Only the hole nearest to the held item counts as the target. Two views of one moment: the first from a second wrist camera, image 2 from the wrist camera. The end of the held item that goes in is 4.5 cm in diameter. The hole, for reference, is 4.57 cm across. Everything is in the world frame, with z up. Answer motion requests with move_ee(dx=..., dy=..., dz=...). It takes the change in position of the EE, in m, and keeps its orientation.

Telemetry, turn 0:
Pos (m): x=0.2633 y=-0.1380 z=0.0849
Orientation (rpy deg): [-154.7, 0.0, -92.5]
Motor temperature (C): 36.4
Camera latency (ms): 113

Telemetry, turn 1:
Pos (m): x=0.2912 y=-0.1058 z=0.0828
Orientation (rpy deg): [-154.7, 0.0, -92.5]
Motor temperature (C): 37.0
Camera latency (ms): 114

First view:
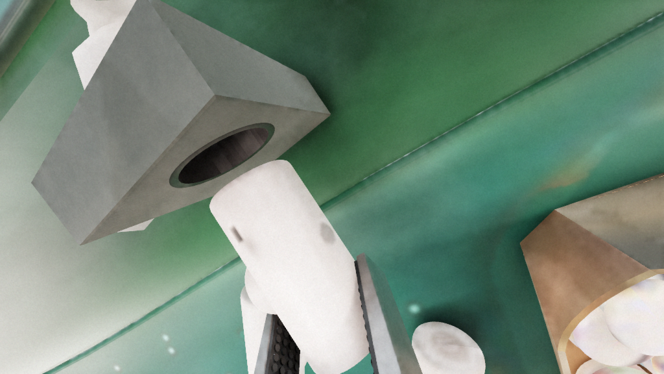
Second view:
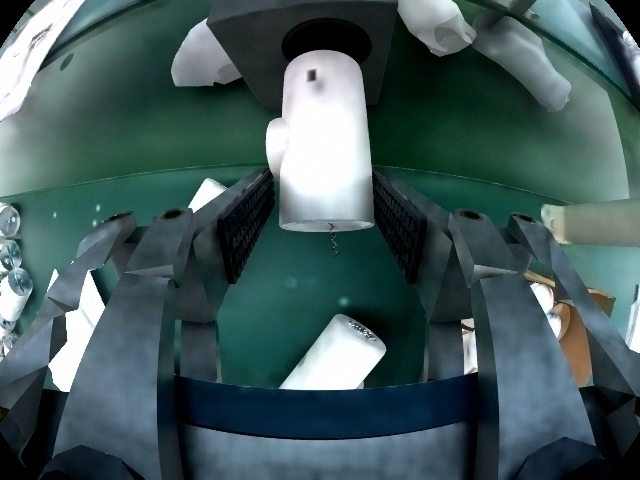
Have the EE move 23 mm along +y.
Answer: move_ee(dx=0.0000, dy=0.0230, dz=0.0000)
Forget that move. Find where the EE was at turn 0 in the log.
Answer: x=0.2633 y=-0.1380 z=0.0849
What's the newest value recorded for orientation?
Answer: [-154.7, 0.0, -92.5]
